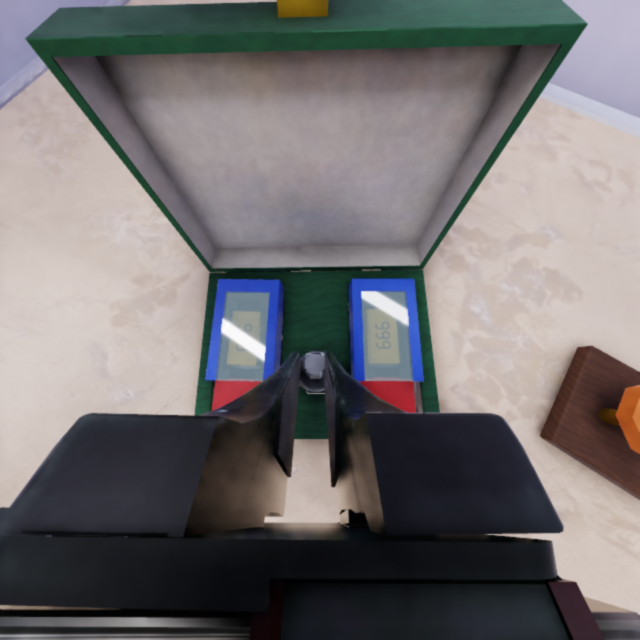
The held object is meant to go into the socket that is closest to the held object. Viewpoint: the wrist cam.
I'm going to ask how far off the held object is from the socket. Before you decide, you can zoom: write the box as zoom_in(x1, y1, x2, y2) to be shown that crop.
zoom_in(280, 340, 380, 440)
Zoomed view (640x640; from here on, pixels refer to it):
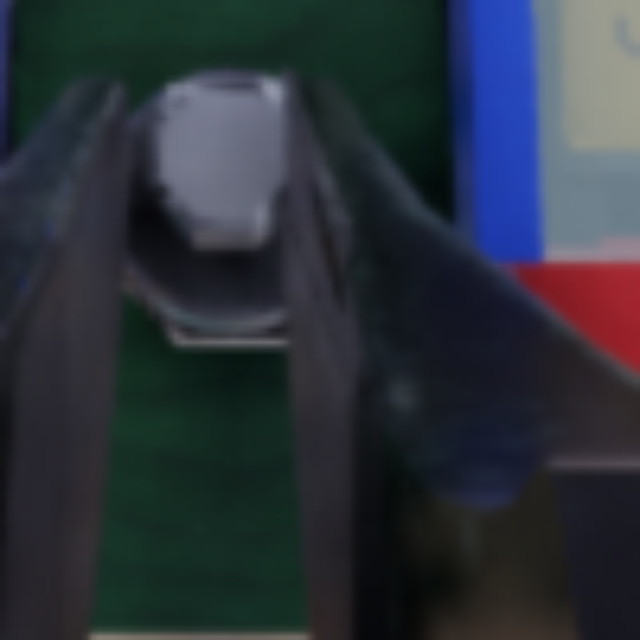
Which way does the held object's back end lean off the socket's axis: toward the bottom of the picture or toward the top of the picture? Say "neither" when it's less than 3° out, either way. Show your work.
Leading end at (232, 212)
20 mm back along its center line: (226, 172)
If it were straight, that would be at (226, 214)
The difference has a component of 41.9 px toward the top of the picture
At about 10.44 px/mm, that's 41.9 / 10.44 = 4.0 mm
Its back end leans asin(4.0 / 20) = 12° that way, so its leading end points toward the bottom of the picture
Answer: Up
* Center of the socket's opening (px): (231, 212)
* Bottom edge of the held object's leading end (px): (231, 335)
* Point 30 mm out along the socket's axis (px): (221, 213)
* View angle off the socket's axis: 2°
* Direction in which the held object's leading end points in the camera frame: [0.01, 0.41, 0.91]
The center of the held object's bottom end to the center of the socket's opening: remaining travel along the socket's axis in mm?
Hard to tell when looking along the axis: roughly 0 to 11 mm. A look from the side would help.
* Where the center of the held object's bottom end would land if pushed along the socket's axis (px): (233, 212)
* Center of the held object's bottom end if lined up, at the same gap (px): (230, 212)
